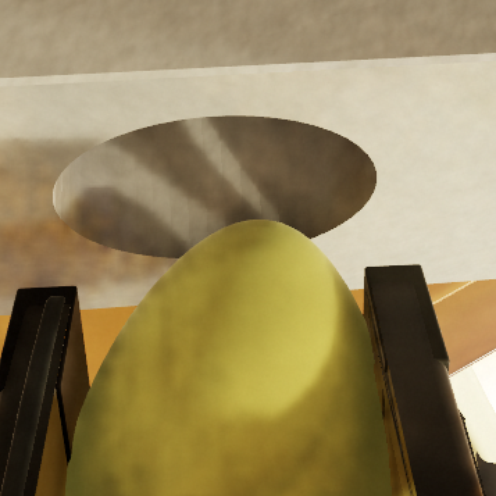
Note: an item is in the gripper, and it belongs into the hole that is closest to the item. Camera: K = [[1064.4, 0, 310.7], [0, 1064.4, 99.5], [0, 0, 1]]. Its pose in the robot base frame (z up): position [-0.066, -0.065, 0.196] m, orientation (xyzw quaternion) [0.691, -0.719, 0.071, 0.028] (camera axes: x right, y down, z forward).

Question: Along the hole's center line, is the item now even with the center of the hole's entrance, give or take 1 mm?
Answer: yes
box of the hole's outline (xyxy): [52, 115, 376, 258]
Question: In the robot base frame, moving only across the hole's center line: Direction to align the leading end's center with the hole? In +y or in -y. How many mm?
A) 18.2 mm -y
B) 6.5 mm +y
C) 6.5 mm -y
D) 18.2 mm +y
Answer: B
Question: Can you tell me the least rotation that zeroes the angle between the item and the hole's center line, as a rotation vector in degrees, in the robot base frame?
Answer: [5, -3, 10]
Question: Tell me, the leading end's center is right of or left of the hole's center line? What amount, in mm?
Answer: 5.8 mm right
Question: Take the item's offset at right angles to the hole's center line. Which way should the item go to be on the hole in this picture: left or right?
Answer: left
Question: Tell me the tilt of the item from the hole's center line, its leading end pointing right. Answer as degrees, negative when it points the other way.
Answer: 11.1
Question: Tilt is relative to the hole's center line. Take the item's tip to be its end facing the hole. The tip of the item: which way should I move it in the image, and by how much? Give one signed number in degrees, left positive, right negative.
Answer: 11.1°
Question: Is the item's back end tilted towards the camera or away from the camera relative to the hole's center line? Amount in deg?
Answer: 3.5° towards
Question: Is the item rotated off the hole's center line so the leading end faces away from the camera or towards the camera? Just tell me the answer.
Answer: away
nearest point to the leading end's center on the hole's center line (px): [217, 199]
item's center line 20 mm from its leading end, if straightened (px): [280, 382]
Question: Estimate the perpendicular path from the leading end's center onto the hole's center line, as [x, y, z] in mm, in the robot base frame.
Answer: [3.9, 6.5, 7.7]
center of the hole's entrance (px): [217, 196]
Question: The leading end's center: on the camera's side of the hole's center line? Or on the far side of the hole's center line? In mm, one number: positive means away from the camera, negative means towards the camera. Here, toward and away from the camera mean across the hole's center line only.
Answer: 9.1
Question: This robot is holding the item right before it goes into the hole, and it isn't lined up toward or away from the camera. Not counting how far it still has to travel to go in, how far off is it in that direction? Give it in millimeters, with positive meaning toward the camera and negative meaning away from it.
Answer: -9.1 mm
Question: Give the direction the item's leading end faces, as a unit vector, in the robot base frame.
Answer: [0.85, -0.20, -0.49]
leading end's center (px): [267, 226]
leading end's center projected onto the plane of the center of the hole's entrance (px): [266, 223]
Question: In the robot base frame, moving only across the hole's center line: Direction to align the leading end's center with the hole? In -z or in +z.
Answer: +z
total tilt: 11.6°
